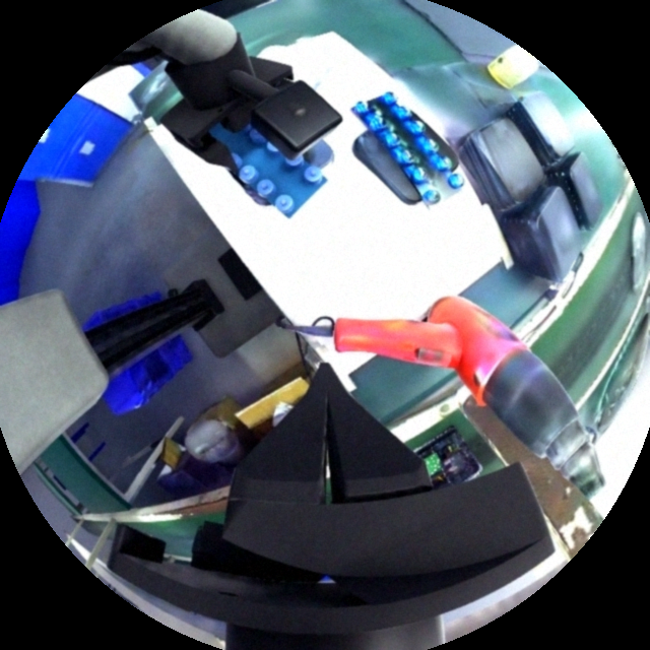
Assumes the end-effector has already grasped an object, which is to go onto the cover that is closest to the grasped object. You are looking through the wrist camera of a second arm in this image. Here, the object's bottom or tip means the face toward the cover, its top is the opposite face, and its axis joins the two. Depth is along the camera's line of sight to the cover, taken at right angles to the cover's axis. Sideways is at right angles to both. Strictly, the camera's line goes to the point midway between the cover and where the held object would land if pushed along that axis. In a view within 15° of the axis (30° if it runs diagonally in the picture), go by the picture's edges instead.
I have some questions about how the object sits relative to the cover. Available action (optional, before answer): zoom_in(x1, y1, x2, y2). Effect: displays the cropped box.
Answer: zoom_in(140, 30, 400, 290)
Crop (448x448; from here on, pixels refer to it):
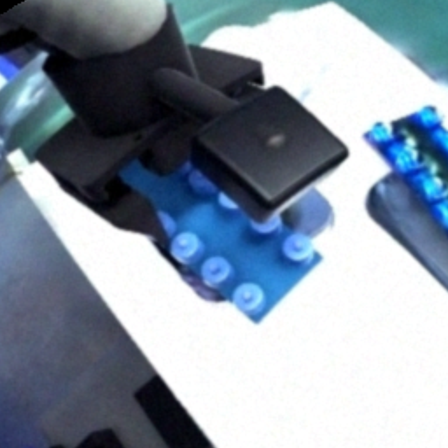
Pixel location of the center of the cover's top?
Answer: (229, 208)
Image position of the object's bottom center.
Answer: (200, 219)
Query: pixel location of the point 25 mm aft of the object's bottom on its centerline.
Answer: (191, 205)
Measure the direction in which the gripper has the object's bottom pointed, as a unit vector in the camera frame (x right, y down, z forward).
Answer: [-0.03, -0.32, 0.95]
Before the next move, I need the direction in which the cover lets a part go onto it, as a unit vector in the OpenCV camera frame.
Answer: [-0.02, -0.29, 0.96]
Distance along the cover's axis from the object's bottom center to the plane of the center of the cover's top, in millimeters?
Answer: Can't tell exactly from this far: probably 0 to 30 mm. A closer look would settle it.
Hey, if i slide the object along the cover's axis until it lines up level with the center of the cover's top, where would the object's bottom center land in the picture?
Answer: (206, 227)
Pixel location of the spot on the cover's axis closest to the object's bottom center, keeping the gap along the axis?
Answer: (224, 199)
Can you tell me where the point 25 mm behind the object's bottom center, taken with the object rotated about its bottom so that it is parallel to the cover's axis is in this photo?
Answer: (190, 204)
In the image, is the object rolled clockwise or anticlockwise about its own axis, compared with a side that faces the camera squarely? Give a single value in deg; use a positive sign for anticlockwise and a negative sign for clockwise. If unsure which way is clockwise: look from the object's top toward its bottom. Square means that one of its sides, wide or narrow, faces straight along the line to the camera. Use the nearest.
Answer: 15
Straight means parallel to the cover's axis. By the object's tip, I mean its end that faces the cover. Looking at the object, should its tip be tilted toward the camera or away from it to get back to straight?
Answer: toward
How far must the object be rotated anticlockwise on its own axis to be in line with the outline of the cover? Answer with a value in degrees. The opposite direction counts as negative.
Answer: -8
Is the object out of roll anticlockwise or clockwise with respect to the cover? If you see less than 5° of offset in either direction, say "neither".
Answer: Anticlockwise
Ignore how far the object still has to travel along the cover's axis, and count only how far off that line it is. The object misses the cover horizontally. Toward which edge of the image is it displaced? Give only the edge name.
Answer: left
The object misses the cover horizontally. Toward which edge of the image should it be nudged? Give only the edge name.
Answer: right
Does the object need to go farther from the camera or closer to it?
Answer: Farther from the camera, by 5 mm.
